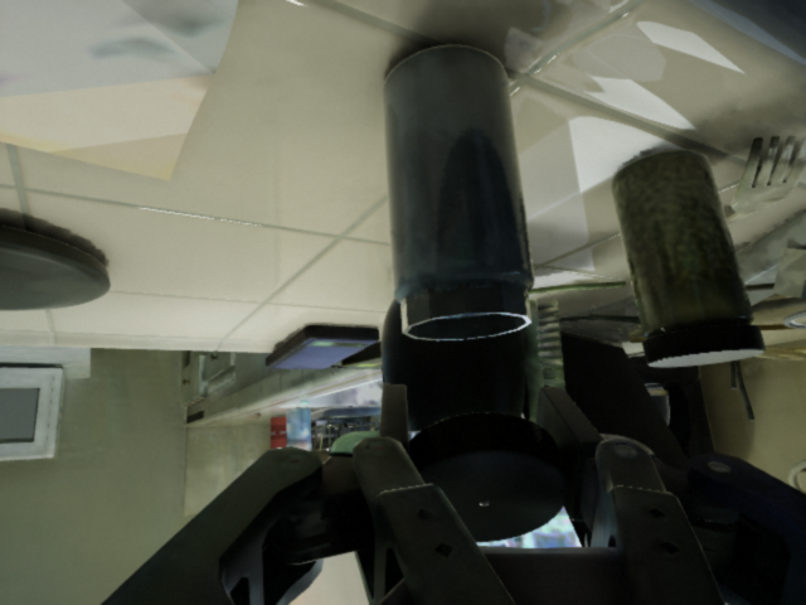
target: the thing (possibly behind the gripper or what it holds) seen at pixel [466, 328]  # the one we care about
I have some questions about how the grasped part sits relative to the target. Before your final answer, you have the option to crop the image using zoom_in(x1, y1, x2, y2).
zoom_in(340, 230, 670, 560)
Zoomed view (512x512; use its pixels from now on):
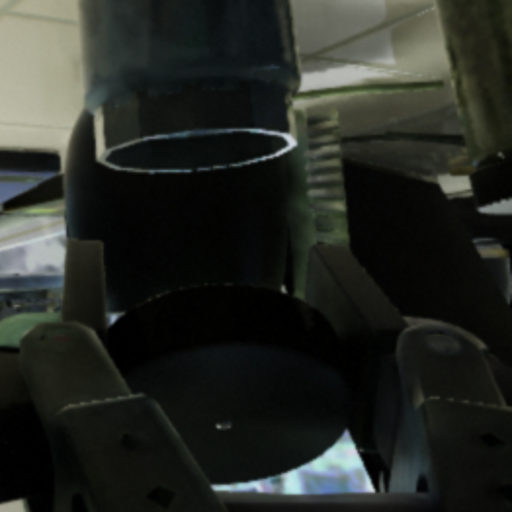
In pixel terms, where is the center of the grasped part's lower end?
(215, 361)
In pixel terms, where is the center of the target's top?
(196, 152)
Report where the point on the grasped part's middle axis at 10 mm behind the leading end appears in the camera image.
(221, 411)
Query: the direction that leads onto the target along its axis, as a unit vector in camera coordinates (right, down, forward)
[-0.06, -0.97, 0.25]
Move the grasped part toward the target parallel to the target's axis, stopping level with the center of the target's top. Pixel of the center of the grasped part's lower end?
(195, 153)
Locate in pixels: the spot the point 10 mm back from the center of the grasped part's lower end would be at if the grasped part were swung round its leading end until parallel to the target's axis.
(220, 419)
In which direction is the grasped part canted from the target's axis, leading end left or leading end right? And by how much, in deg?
left, 2°
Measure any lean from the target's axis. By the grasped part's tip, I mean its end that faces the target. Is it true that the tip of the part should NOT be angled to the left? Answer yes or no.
yes
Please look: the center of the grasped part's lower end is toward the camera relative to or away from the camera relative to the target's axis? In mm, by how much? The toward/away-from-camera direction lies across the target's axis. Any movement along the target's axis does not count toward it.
away, 0.8 mm
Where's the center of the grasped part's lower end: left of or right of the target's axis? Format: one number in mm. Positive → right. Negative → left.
-0.2
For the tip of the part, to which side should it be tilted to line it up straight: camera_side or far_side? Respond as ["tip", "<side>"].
["tip", "camera_side"]
